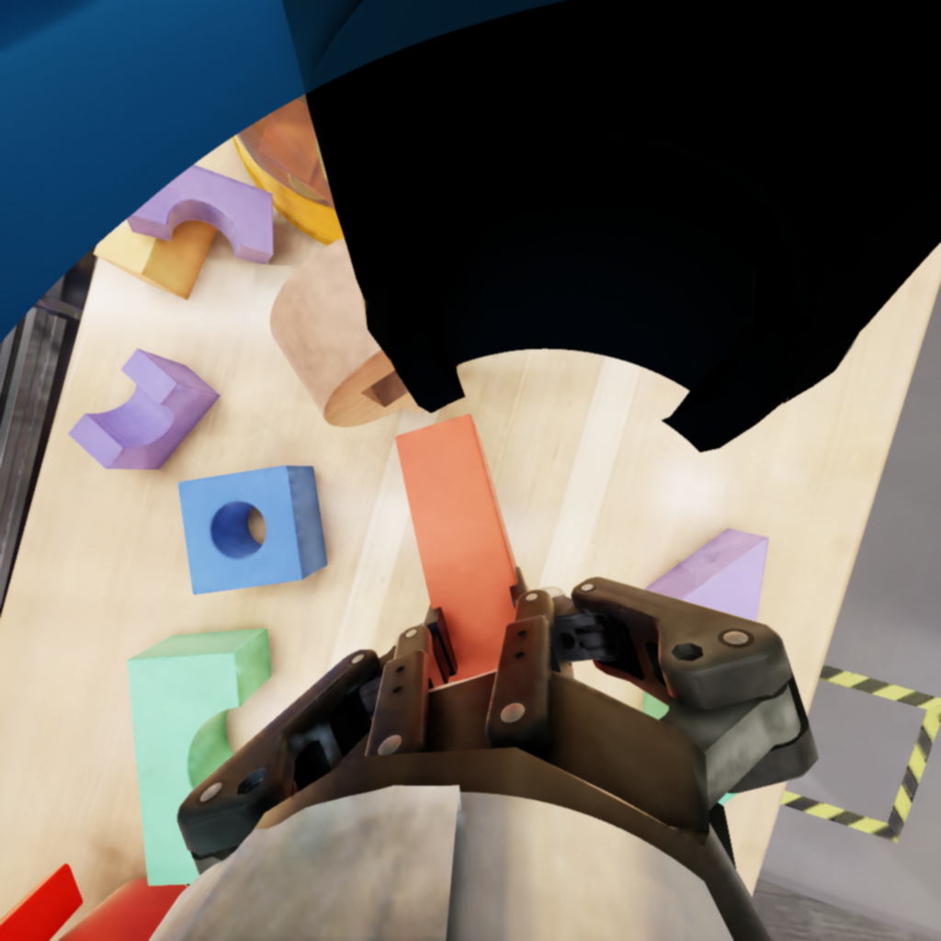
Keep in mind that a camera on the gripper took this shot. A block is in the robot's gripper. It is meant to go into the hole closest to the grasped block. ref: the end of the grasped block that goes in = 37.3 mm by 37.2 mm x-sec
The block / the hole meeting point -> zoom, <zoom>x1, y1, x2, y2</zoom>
<zoom>230, 250, 720, 740</zoom>
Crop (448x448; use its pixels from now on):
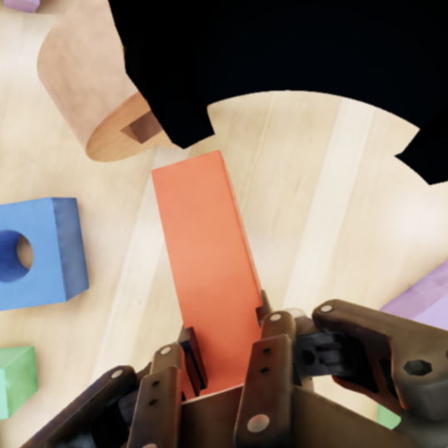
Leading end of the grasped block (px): [193, 171]
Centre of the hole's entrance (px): [161, 118]
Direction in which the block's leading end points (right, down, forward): [-0.25, -0.93, 0.26]
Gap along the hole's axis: 34.4 mm
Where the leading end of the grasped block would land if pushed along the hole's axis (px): [160, 119]
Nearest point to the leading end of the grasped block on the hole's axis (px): [194, 170]

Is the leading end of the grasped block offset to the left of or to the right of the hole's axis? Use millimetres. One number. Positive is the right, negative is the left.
-0.6

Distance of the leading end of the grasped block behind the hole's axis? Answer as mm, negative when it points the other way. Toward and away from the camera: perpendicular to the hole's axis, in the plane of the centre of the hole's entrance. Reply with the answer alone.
-0.5

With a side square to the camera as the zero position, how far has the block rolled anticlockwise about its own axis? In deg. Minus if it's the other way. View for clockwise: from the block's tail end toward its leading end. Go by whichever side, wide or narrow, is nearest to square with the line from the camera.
8

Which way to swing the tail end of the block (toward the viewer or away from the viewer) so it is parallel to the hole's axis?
Away

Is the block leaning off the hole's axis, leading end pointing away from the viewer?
Yes

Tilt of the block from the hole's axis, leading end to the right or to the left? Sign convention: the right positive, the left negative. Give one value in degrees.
17
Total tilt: 22°
